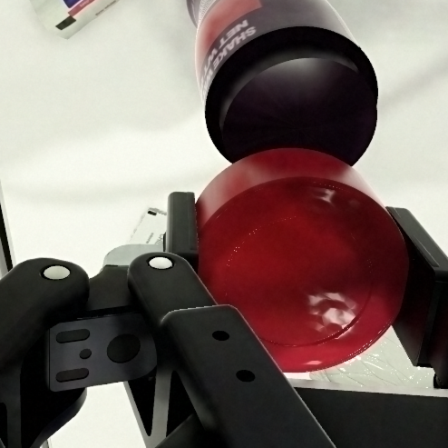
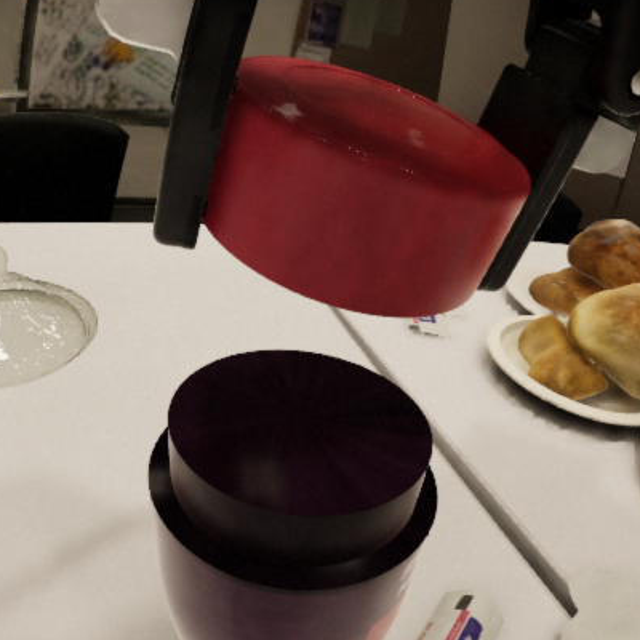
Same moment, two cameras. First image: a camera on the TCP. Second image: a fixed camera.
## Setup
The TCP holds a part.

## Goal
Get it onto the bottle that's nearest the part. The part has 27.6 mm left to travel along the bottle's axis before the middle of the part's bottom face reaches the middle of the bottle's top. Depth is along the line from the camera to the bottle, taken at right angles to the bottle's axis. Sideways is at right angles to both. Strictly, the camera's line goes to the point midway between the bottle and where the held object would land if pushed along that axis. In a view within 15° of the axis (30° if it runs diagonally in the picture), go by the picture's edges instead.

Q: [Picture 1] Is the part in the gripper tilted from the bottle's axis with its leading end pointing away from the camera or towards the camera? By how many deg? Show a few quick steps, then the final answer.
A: If it were straight, the part would be seen about 43° from end-on
It's seen about 28° from end-on
Its rear end leans 43 - 28 = 15° towards the camera, so its leading end points away from the camera
Answer: 15° away

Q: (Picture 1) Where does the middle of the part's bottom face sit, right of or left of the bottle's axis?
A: Left

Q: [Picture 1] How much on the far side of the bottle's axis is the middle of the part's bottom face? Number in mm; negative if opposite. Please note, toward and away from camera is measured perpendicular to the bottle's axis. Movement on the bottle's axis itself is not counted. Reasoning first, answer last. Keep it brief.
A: Picture 1: leading end at (285,241), bottle at (299,128)
Picture 2: leading end at (342,219), bottle at (302,416)
Let g be the gap along the axis, d the offset away from picture 1's camera, and s the offset to the right in picture 1
s ≈ -13.0 mm
In picture 1 it looks 24.7 mm out along the axis: 0.57 g + 0.82 d + 0.05 s = 24.7
In picture 2 it looks 32.6 mm out along the axis: 0.8 g + 0.44 d - 0.4 s = 32.6
Solving: g = 27.9 mm, d = 11.5 mm
Answer: +11.5

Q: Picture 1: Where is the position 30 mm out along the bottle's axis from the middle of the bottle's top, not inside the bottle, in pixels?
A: (327,196)

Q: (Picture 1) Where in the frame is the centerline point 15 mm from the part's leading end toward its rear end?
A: (294,271)

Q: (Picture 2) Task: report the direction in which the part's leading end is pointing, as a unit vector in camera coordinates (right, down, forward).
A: [-0.35, 0.75, 0.56]

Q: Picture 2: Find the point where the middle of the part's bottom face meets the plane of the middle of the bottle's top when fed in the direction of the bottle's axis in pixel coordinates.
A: (318,362)

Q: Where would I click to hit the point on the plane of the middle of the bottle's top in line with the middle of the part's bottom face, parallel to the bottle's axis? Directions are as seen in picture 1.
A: (266,176)
